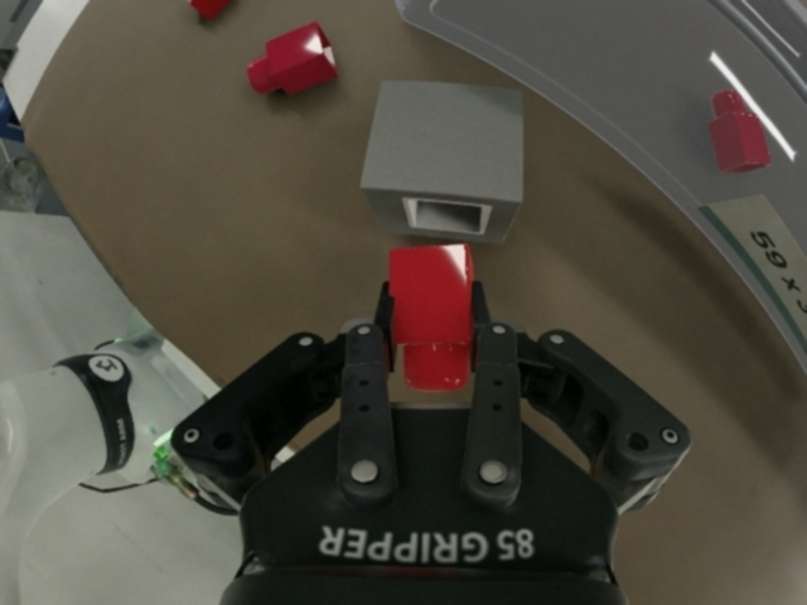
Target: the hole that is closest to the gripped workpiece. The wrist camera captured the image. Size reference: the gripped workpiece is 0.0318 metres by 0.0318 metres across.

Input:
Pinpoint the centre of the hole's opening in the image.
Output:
(446, 217)
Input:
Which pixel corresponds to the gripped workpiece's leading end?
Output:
(434, 256)
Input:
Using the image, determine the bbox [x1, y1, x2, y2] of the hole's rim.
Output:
[407, 199, 486, 232]
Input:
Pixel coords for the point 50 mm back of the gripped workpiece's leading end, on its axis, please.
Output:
(436, 373)
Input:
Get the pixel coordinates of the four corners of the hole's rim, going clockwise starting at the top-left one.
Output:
(407, 199), (486, 207), (479, 232), (414, 226)
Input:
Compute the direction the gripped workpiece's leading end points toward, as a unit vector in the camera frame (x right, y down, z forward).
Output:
[0.00, -0.99, 0.16]
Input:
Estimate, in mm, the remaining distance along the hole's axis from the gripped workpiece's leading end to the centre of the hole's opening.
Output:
19.7 mm
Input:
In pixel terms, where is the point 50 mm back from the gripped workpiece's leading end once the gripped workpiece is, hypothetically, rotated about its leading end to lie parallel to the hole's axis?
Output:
(419, 372)
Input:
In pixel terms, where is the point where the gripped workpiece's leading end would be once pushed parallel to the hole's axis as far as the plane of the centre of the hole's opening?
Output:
(439, 214)
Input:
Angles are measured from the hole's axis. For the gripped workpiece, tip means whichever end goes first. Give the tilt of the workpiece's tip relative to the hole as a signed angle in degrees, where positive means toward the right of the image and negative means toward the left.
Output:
-7.8°
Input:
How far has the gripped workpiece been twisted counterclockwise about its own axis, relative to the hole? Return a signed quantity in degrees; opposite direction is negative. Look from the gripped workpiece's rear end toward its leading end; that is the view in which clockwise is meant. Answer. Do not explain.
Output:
7.9
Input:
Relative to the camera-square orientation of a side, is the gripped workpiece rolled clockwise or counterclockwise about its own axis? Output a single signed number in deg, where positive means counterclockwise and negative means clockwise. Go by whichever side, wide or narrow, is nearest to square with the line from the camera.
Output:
9.1
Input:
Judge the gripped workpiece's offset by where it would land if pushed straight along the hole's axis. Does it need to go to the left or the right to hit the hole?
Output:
right
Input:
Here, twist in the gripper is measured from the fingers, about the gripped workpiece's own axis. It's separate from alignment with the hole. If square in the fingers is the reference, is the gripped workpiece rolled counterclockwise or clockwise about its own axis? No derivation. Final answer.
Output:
counterclockwise
